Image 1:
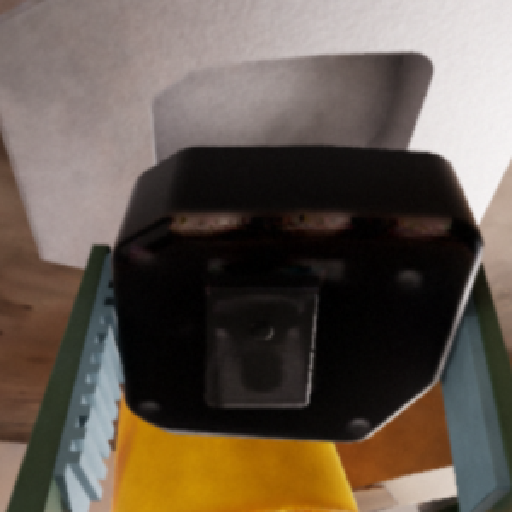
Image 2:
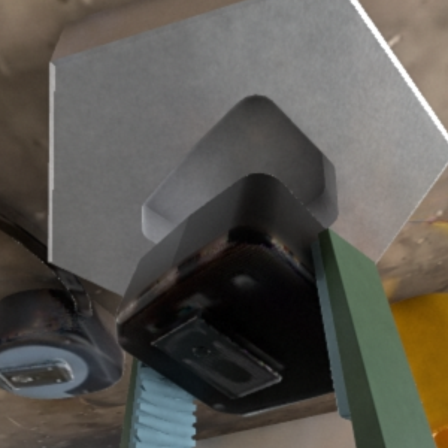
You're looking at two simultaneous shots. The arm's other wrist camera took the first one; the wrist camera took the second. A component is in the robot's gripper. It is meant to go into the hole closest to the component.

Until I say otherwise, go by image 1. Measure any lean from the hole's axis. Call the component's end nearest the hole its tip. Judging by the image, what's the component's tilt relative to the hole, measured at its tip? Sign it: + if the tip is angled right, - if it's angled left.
7°
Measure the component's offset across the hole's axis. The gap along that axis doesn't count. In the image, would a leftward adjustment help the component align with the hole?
No
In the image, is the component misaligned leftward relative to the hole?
Yes
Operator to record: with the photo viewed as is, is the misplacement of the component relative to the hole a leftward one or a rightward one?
Leftward
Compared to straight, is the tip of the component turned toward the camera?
No
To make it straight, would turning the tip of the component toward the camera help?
Yes
